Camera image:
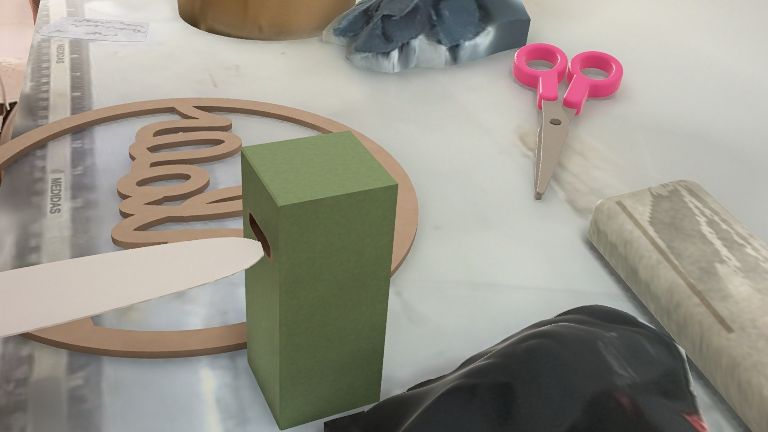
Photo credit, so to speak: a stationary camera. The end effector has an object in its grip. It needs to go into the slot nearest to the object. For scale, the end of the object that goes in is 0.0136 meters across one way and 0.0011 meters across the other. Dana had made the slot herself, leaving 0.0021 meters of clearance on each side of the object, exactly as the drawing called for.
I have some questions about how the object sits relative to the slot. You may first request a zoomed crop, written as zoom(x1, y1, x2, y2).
zoom(30, 112, 350, 432)
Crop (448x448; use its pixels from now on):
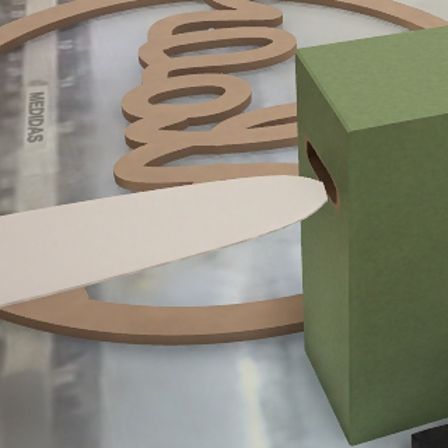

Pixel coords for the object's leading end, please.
(325, 191)

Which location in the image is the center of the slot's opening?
(321, 172)

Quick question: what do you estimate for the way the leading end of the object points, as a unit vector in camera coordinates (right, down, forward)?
[0.95, -0.20, 0.25]

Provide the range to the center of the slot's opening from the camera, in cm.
22.1 cm

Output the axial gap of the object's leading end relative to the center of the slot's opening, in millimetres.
3 mm

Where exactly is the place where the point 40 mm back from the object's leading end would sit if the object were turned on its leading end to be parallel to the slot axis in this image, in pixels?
(92, 239)

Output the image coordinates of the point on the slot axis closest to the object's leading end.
(306, 175)

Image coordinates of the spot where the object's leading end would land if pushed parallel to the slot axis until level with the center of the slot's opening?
(340, 188)

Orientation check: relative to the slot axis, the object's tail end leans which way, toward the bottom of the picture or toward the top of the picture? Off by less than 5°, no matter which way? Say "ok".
ok

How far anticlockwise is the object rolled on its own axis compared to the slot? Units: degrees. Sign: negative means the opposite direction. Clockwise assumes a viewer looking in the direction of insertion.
-13.1

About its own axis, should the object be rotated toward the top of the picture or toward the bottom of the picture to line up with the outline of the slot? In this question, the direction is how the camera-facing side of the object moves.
up

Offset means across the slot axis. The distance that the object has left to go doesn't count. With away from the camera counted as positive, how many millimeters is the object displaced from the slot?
-11 mm

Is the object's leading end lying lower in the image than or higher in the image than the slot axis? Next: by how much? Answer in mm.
lower, 4 mm

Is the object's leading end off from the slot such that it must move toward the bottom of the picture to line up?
no

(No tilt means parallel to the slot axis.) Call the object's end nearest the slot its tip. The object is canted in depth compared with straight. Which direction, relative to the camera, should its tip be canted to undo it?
Away from the camera

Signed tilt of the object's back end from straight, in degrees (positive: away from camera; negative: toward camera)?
+8.8°
